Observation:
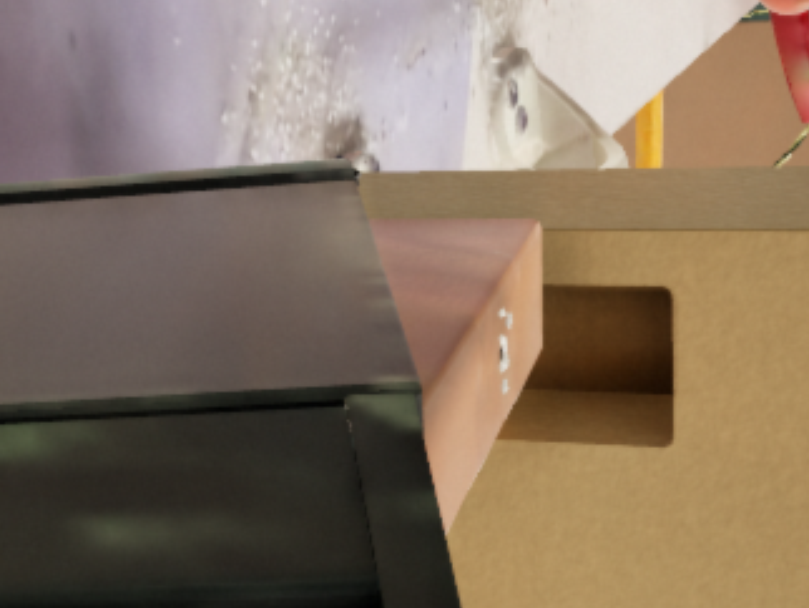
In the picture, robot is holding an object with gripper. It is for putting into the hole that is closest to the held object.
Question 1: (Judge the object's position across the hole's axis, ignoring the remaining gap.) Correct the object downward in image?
Yes
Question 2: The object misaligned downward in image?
No
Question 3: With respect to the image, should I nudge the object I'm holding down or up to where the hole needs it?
down
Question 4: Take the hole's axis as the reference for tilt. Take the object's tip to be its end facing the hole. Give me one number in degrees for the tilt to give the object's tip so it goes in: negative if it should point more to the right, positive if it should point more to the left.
-6°
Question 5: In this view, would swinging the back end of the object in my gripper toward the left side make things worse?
No
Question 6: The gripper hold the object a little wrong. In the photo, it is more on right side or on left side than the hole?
Left side
